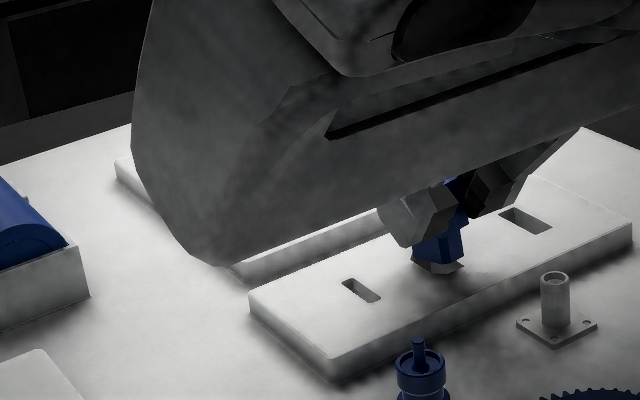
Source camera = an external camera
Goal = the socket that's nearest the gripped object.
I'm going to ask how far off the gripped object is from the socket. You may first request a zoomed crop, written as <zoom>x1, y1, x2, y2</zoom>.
<zoom>390, 190, 510, 310</zoom>
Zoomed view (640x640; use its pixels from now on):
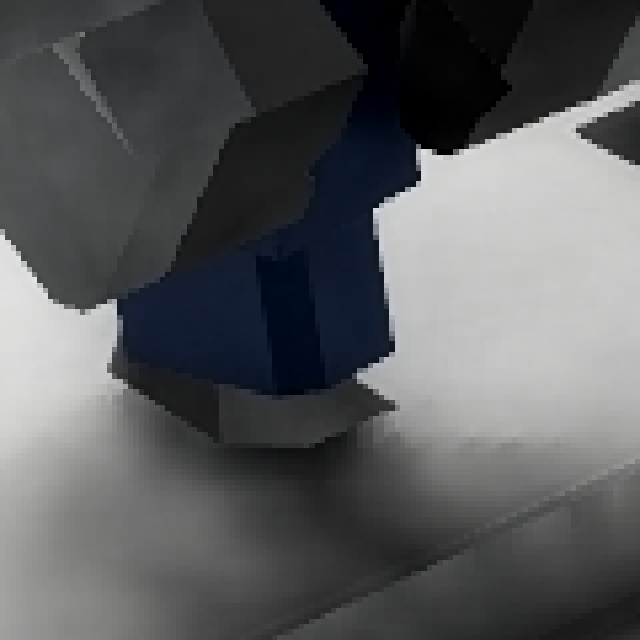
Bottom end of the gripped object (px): [247, 352]
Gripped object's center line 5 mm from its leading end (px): [234, 274]
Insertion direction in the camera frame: [0.12, 0.88, 0.45]
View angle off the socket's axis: 60°
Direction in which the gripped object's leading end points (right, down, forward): [0.18, 0.92, 0.34]
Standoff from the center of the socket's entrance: 3 mm
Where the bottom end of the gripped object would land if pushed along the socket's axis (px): [250, 391]
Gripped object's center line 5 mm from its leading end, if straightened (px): [241, 278]
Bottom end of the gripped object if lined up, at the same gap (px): [230, 336]
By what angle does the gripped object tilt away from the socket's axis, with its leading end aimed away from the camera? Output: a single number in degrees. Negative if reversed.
-7
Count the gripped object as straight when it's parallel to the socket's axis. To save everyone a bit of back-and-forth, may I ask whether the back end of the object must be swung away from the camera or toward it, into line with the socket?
Toward
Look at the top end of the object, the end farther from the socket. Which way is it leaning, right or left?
Left
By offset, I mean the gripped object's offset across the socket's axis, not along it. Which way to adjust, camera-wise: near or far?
Far.
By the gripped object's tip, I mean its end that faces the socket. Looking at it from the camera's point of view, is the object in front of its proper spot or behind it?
front
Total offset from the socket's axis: 2 mm
